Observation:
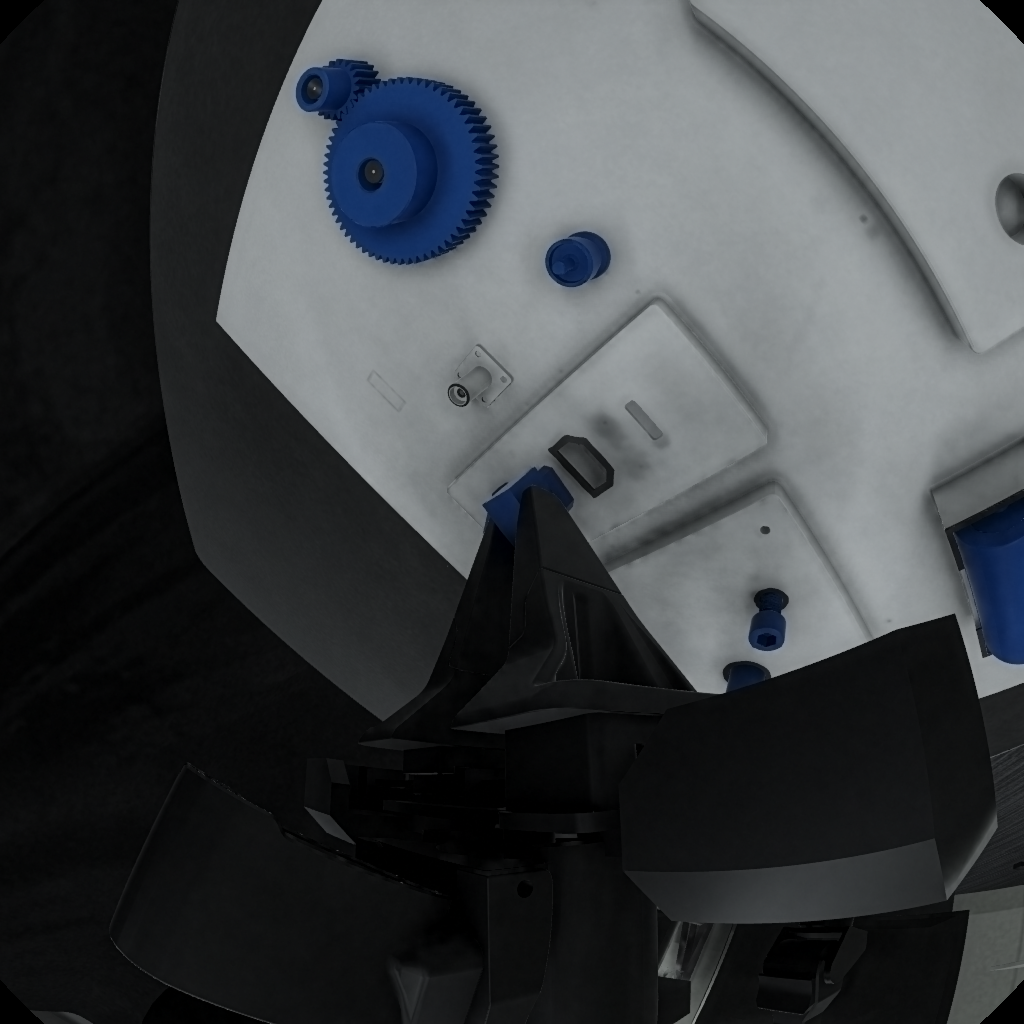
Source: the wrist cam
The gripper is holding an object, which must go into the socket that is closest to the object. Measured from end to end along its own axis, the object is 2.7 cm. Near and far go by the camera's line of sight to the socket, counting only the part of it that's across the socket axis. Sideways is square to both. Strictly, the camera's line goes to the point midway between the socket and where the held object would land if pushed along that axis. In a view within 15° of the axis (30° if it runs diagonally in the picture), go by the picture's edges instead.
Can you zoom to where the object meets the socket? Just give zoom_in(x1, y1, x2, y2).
zoom_in(490, 400, 660, 570)
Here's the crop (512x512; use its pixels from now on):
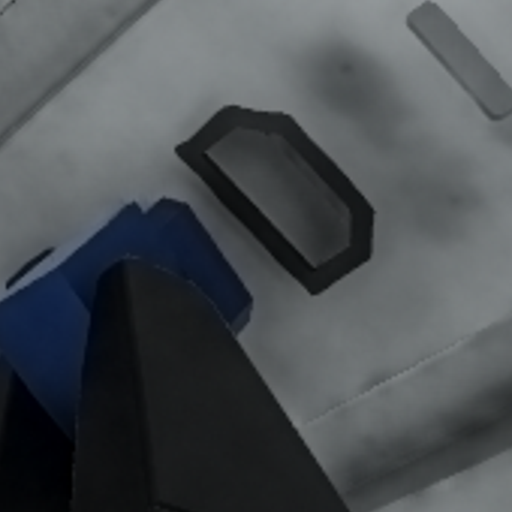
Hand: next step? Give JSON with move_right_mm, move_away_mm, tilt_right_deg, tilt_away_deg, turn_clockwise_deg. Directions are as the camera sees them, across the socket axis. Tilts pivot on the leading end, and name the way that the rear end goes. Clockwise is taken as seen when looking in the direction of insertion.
{"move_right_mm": 3.9, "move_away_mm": -8.7, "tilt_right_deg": 6, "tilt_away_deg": 8, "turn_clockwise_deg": 0}
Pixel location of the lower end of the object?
[194, 265]
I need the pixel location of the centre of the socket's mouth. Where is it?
[286, 194]
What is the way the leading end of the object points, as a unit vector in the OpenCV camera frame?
[0.48, -0.45, 0.75]
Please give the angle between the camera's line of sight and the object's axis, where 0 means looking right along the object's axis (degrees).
36
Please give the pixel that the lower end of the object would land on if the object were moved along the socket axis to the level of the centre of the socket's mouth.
[223, 224]
